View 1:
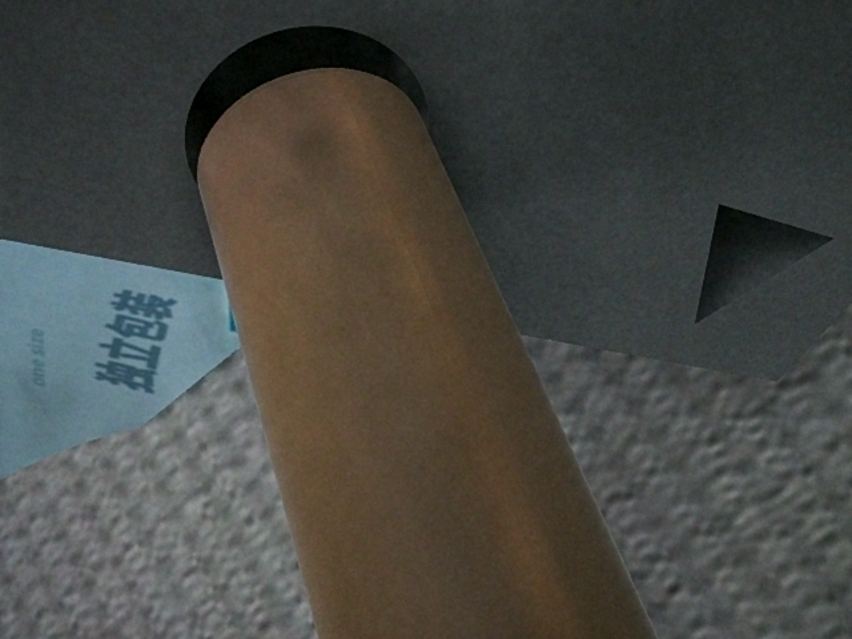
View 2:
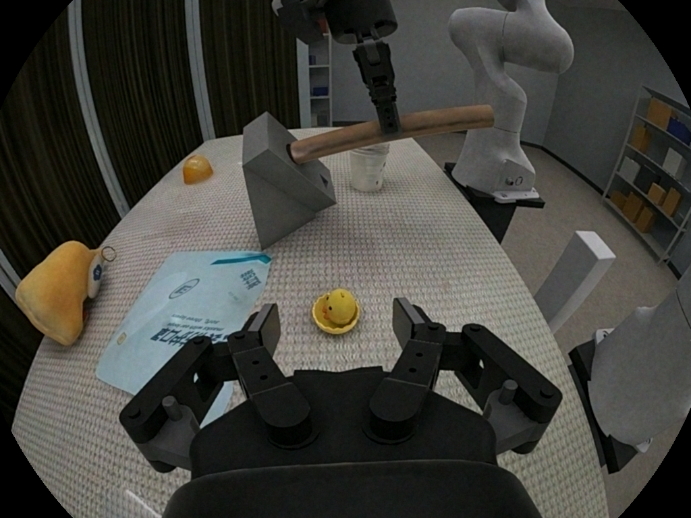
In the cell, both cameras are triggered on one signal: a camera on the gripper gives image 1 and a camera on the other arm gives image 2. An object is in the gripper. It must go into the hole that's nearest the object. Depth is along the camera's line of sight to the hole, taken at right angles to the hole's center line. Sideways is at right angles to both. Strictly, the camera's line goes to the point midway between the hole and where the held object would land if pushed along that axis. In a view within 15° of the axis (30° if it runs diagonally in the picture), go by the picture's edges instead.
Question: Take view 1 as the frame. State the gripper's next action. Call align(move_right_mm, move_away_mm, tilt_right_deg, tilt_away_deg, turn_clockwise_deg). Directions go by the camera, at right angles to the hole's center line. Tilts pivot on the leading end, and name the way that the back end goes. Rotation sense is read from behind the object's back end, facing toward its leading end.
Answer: align(0.4, 0.1, -3, -12, 0)
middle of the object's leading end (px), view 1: [310, 153]
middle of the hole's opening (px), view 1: [310, 140]
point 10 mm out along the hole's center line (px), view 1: [324, 186]
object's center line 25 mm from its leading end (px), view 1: [367, 310]
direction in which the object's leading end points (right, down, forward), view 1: [-0.31, -0.79, 0.52]
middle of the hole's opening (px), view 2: [293, 154]
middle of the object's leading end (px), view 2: [295, 153]
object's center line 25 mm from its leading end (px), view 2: [313, 147]
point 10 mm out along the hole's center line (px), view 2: [299, 150]
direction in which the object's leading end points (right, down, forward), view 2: [-0.95, 0.14, 0.26]
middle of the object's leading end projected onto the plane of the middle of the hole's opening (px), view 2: [293, 154]
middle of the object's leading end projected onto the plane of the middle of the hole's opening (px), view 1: [307, 141]
